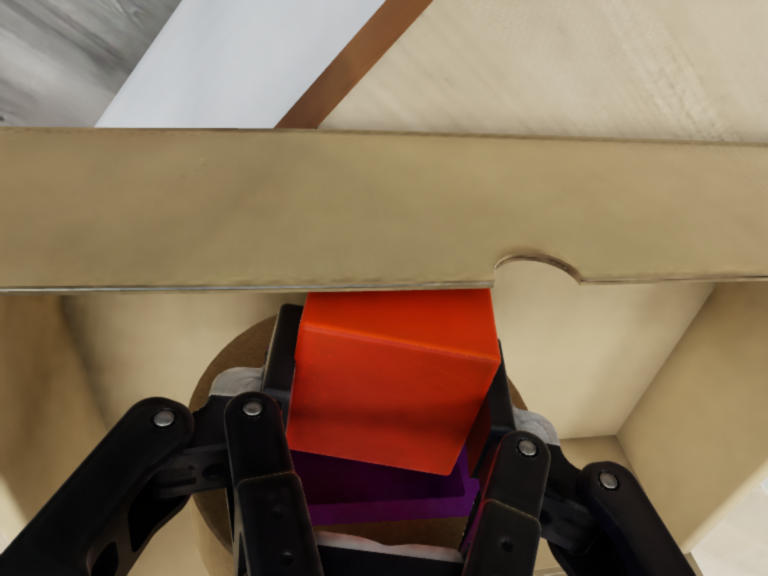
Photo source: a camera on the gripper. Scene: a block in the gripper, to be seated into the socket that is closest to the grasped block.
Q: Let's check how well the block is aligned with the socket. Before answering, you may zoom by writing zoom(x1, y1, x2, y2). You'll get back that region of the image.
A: zoom(180, 220, 490, 530)
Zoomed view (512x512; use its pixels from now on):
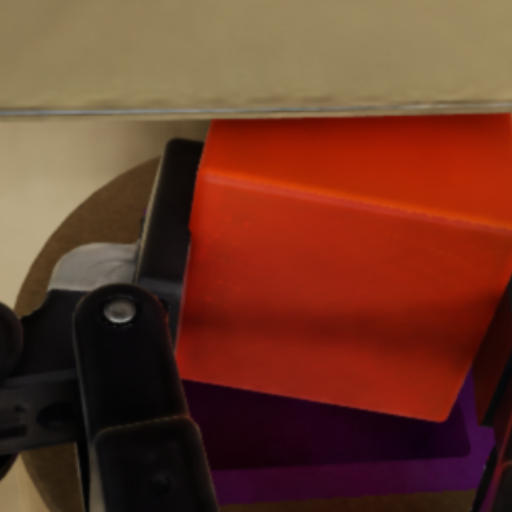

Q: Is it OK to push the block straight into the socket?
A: Not yet. Tilt the block's rear end 5° towards the camera, pivoting on its leading end. Twist it 12° counterclockwise, as seen from its rear end. Move the block 5.4 mm towards the camera. Then slide it straight in.

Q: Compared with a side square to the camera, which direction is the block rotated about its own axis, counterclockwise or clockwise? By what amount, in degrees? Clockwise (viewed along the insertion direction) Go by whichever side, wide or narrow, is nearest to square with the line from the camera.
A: Counterclockwise, 7°
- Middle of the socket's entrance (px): (310, 333)
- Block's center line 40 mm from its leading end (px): (358, 143)
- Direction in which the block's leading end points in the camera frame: [-0.19, 0.78, 0.60]
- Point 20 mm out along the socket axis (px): (324, 271)
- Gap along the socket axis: 5.5 mm
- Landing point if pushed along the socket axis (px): (313, 311)
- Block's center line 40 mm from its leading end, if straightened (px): (349, 155)
